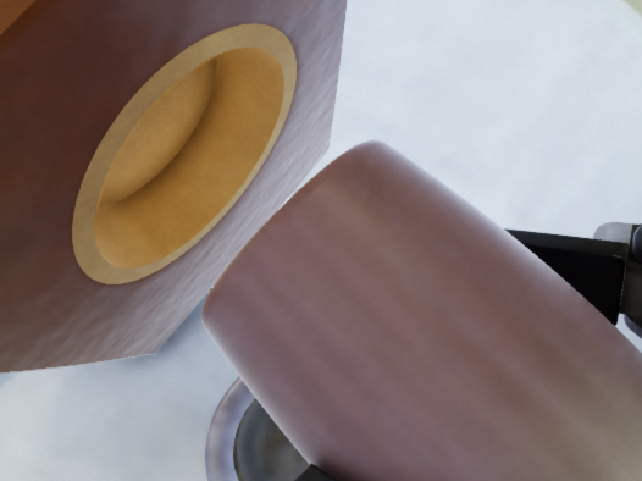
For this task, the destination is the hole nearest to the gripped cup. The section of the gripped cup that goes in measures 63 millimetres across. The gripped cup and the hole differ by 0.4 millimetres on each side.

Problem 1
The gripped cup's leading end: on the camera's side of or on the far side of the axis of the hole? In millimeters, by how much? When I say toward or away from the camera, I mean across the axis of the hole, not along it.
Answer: 0.7 mm to the far side
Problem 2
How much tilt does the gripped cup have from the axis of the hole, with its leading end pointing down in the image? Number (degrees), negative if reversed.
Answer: -6
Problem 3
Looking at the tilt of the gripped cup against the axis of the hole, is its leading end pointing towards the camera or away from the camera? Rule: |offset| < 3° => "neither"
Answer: neither
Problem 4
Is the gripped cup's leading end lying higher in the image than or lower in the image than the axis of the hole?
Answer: Higher
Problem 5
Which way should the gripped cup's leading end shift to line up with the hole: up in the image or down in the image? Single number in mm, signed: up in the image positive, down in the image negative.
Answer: -1.1
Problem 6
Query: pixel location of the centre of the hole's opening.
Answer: (201, 167)
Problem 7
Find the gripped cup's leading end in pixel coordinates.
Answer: (292, 232)
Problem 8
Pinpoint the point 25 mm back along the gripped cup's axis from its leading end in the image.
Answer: (372, 311)
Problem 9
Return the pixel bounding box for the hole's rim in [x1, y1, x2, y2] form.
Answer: [94, 47, 283, 267]
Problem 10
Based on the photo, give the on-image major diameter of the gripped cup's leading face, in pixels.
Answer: 253
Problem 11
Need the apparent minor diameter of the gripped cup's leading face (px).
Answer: 46
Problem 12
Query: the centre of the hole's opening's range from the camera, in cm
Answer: 9.7 cm
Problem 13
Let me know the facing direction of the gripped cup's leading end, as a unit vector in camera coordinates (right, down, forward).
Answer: [-0.69, -0.68, 0.26]
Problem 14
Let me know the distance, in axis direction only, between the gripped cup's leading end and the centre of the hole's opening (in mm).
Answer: 27.0
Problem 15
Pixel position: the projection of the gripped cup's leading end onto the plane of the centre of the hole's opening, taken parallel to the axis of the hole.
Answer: (205, 164)
